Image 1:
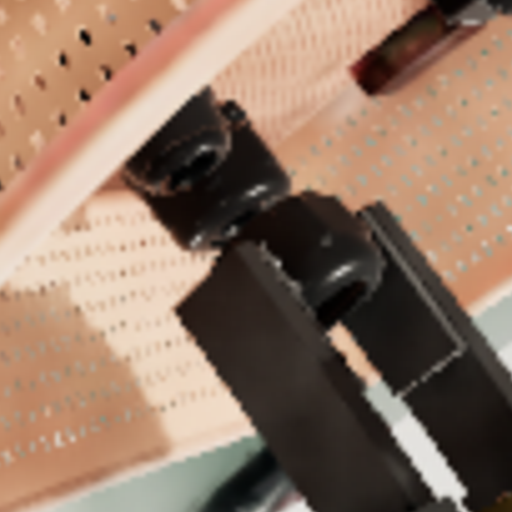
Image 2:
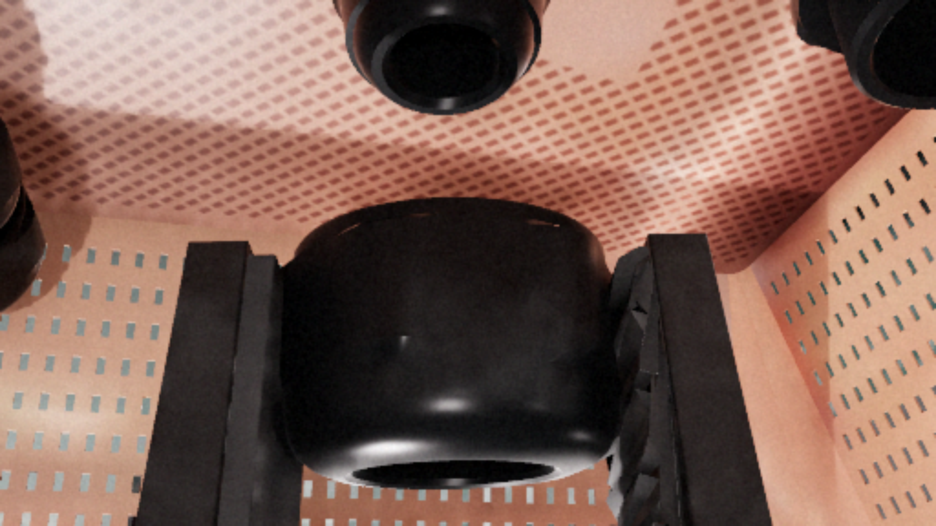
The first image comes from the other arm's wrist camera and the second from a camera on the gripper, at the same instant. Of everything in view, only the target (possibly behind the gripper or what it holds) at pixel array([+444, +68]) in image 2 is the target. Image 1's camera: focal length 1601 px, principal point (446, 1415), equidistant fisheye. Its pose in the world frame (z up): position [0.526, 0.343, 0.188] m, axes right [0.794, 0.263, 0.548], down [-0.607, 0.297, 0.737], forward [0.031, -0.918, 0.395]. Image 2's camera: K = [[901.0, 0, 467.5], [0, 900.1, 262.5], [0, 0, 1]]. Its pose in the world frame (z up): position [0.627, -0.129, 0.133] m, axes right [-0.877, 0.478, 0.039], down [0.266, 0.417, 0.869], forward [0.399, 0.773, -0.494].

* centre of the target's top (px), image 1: (194, 169)
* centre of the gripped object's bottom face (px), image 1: (264, 241)
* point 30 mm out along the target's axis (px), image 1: (260, 255)
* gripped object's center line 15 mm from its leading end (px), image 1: (303, 280)
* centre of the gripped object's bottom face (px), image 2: (449, 259)
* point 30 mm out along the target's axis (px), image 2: (451, 259)
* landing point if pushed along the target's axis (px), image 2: (443, 86)
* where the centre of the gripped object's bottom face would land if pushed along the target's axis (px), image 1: (202, 161)
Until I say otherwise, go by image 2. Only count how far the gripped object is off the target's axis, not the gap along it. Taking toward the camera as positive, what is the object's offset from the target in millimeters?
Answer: -3.5 mm
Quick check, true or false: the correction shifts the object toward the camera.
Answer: True
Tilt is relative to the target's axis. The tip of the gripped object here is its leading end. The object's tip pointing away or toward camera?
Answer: toward
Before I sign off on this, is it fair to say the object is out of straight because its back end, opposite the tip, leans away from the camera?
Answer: Yes
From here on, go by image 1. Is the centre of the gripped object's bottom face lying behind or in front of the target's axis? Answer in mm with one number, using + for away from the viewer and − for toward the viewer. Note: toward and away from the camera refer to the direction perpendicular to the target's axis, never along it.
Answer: -2.1
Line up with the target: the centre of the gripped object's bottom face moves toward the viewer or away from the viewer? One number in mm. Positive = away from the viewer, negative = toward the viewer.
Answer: +2.1
